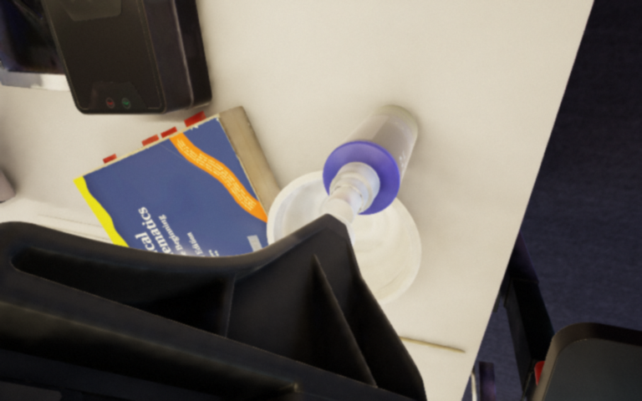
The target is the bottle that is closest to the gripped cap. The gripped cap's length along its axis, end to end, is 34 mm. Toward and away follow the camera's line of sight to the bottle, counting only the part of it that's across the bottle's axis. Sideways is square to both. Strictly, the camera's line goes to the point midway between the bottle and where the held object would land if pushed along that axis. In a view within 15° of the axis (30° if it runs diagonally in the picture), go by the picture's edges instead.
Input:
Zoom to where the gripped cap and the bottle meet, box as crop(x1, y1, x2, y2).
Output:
crop(300, 170, 400, 270)
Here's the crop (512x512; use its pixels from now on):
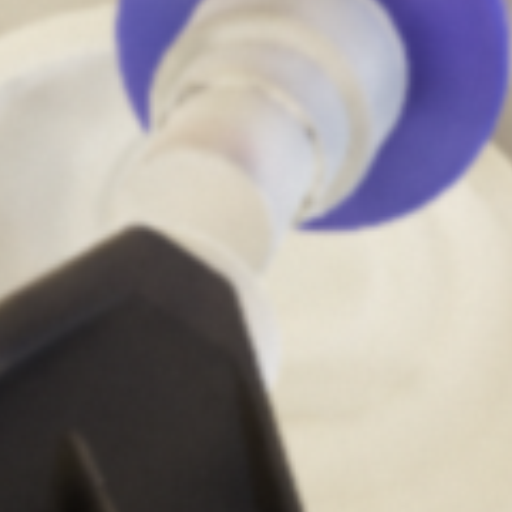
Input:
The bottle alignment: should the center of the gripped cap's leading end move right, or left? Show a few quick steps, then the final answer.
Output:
Leading end at [163, 330], bottle at [192, 228]
Gap along the axis ≈ 21.6 mm
Pushed straight on, it lands at [224, 229]
Its miss has a component of 27.7 px right
Scale that way ≈ 9.78 px/mm
Offset = 27.7 / 9.78 = 2.8 mm
Answer: Left
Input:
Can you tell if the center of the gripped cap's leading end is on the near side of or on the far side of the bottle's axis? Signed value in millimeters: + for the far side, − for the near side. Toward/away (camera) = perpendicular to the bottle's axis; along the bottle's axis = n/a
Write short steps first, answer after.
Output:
Leading end at [163, 330], bottle at [192, 228]
Gap along the axis ≈ 21.6 mm
Pushed straight on, it lands at [224, 229]
Its miss has a component of 16.3 px to the near side
Scale that way ≈ 8.41 px/mm
Offset = 16.3 / 8.41 = 1.9 mm
Answer: -1.9
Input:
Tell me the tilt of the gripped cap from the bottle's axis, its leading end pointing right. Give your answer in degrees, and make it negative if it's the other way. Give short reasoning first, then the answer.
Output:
Leading end at [163, 330]
10 mm back along its center line: [131, 386]
If it were straight, that would be at [130, 384]
The difference has a component of 1.1 px right
At about 11.48 px/mm, that's 1.1 / 11.48 = 0.1 mm
Its tail end leans asin(0.1 / 10) = 1° that way, so its leading end points left
Answer: -1
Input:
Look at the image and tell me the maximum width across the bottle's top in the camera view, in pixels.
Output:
170
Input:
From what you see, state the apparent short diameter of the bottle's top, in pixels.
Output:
144
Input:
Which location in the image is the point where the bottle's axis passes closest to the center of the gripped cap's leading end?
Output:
[128, 328]
